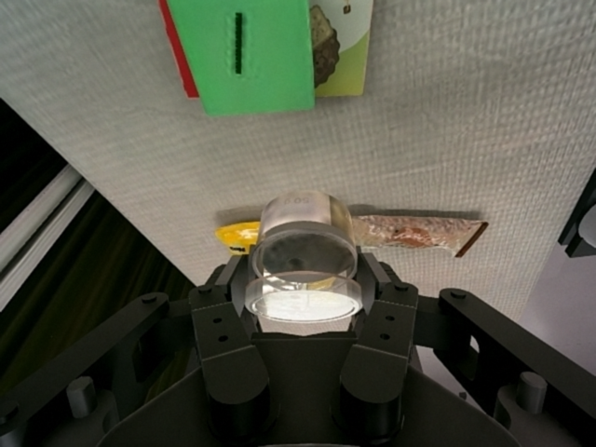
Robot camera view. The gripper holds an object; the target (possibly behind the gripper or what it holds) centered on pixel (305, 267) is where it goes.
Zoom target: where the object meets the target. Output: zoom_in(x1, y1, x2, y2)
zoom_in(210, 150, 430, 370)
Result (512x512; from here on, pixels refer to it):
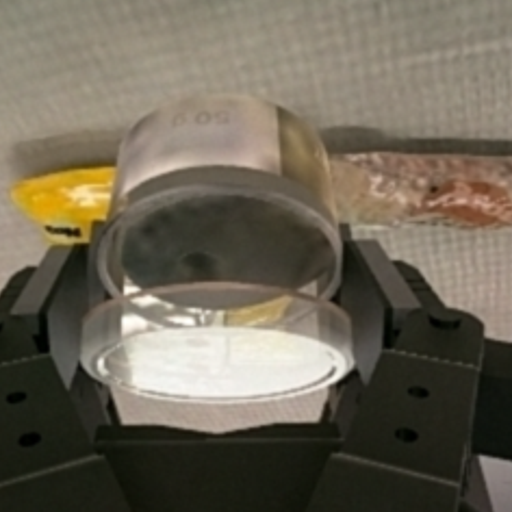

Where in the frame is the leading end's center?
[217, 335]

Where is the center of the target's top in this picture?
[220, 273]

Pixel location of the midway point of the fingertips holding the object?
[214, 286]

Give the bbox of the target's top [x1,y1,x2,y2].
[96, 188, 346, 338]

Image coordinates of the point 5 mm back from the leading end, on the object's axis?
[217, 357]

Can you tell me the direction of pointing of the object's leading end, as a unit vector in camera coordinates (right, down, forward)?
[0.01, -0.85, 0.53]

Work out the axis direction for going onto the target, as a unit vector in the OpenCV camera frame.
[0.02, -0.72, 0.70]

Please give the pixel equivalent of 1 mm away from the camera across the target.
2.5

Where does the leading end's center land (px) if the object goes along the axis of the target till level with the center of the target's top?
[217, 288]

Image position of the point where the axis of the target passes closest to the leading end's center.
[220, 320]

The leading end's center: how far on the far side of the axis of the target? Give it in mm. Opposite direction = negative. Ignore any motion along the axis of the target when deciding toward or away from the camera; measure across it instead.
+6.4

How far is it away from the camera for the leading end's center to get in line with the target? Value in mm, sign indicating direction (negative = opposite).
-6.4

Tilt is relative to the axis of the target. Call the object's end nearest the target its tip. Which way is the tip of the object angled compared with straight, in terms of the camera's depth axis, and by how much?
Toward the camera, 12°

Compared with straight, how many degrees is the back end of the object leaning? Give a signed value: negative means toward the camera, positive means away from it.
+12°
